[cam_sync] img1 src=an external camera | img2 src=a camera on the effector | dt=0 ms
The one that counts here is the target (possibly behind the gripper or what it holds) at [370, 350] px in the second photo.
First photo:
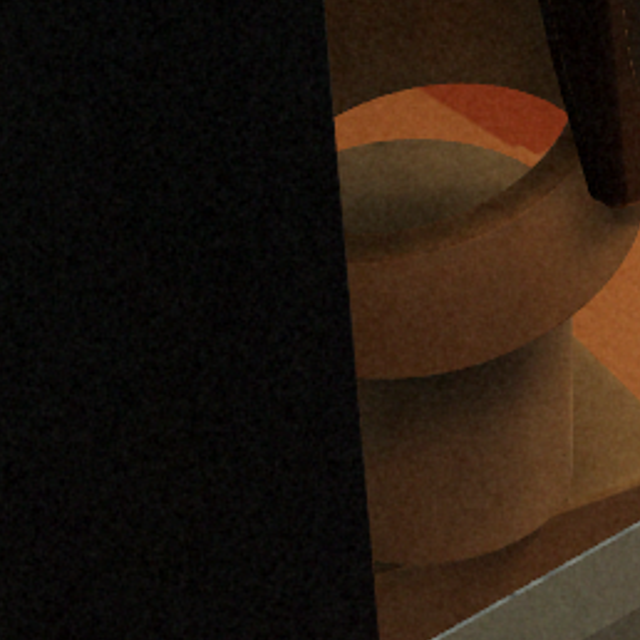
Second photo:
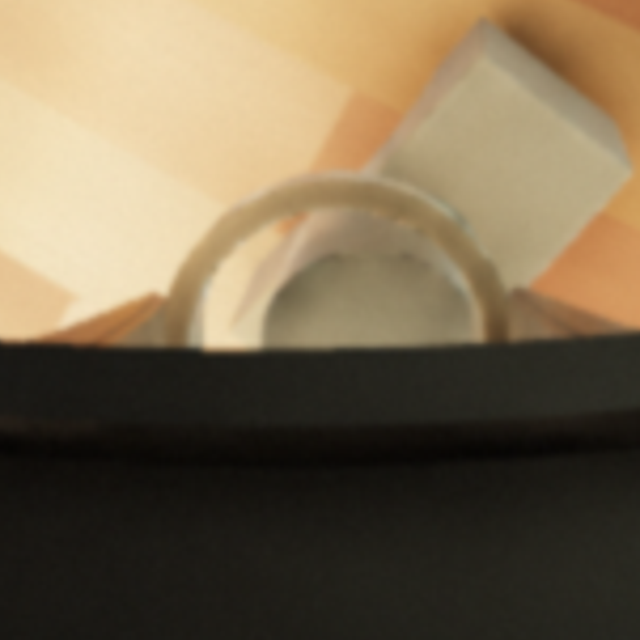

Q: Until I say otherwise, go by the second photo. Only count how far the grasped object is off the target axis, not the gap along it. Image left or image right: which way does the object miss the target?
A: Image left
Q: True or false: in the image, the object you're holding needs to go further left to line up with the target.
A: False
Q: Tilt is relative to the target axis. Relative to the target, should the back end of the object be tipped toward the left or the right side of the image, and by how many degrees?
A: Toward the left side, 3 degrees
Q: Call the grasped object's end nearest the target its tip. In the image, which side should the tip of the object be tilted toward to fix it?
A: Right
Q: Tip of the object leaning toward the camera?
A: No
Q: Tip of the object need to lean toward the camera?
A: Yes
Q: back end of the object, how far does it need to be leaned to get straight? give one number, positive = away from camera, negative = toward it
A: +15°
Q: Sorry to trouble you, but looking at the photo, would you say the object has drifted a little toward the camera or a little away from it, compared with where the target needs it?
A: toward
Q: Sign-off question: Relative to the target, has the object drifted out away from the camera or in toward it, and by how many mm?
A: In toward the camera, 4.9 mm
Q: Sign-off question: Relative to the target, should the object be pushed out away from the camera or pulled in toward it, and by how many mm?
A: Out away from the camera, 4.9 mm
